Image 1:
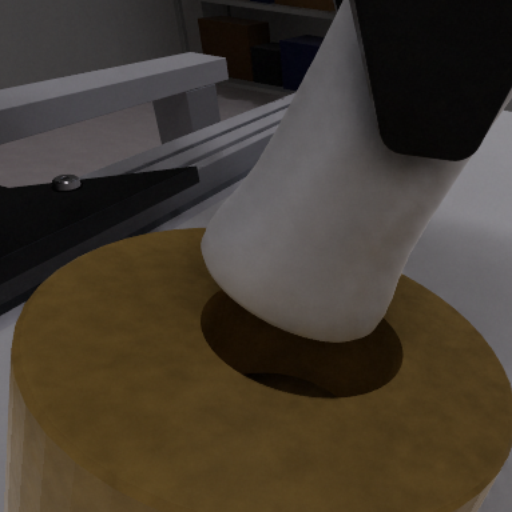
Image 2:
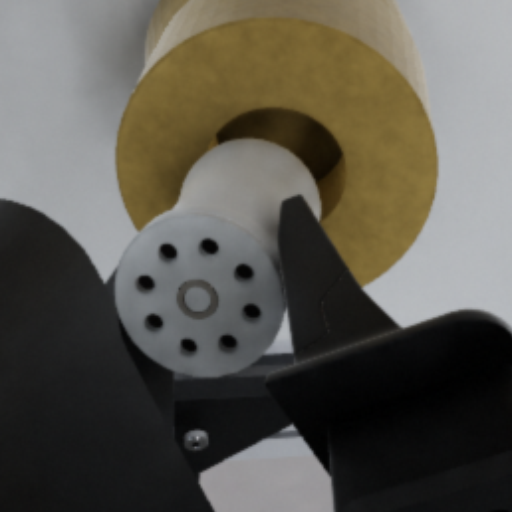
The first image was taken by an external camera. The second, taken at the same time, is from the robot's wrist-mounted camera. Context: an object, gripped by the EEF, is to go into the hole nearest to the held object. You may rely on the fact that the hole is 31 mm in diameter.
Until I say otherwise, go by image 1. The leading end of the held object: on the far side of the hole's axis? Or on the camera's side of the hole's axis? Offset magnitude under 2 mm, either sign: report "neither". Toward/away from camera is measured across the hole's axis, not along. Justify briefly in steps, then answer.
Image 1: leading end at x=293, y=283, hole at x=309, y=329
Image 2: leading end at x=252, y=204, hole at x=275, y=173
Let g be the gap along the axis, d the offset away from image 1's camera, and s the offset to the right in image 1
s ≈ -4.4 mm
In image 1 it looks 6.4 mm out along the axis: 0.84 g + 0.54 d + 0.02 s = 6.4
In image 2 it looks -3.9 mm across the axis (right is positive): -0.91 d - 0.4 s = -3.9
Solving: g = 3.7 mm, d = 6.2 mm
Answer: Far side
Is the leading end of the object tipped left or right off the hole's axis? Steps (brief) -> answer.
Leading end at x=293, y=283
20 mm back along its center line: x=353, y=180
If it were straight, that would be at x=326, y=169
The difference has a component of 29.9 px right
At about 6.89 px/mm, that's 29.9 / 6.89 = 4.3 mm
Its tail end leans asin(4.3 / 20) = 12° that way, so its leading end points left
Answer: Left
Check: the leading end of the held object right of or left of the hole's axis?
Left
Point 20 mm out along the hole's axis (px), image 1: x=345, y=214
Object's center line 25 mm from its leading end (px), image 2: x=230, y=241
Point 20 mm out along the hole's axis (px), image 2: x=268, y=218
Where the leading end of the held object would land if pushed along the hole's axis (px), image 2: x=253, y=196
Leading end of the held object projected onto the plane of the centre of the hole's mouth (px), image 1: x=287, y=302
